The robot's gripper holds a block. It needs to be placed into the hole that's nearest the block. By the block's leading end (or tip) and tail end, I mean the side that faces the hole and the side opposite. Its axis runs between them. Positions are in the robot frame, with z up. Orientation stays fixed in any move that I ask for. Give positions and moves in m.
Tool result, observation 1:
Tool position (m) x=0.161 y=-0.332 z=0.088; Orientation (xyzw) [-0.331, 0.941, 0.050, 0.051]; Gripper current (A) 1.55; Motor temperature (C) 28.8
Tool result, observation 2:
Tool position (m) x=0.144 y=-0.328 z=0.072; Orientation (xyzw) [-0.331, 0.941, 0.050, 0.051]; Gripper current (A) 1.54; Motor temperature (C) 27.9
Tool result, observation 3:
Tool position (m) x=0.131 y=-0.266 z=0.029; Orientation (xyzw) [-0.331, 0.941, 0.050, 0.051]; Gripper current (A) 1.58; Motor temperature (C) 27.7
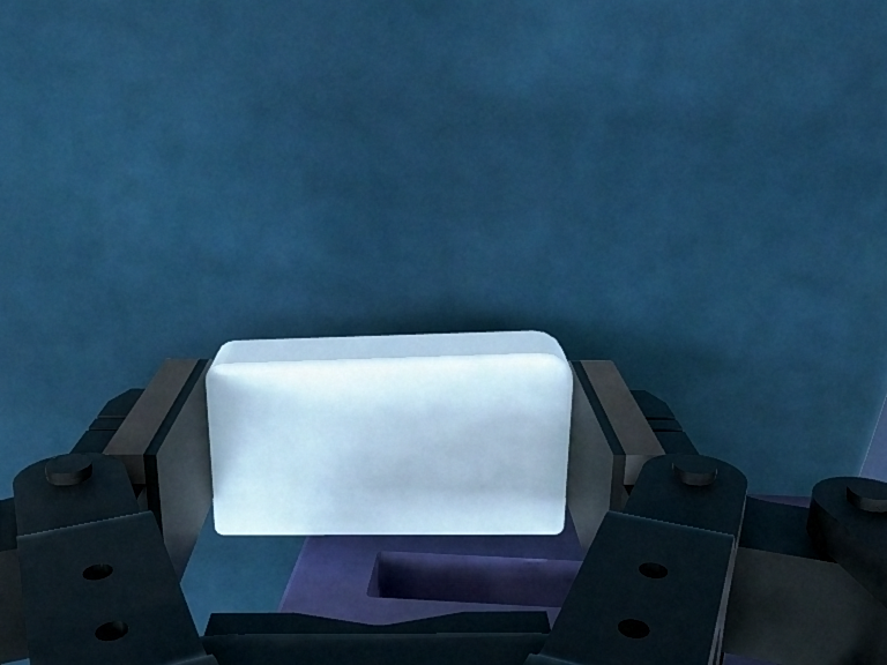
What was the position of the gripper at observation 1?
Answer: x=0.161 y=-0.332 z=0.088
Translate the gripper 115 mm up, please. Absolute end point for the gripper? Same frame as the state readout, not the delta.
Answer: x=0.131 y=-0.266 z=0.144
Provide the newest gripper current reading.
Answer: 1.58 A
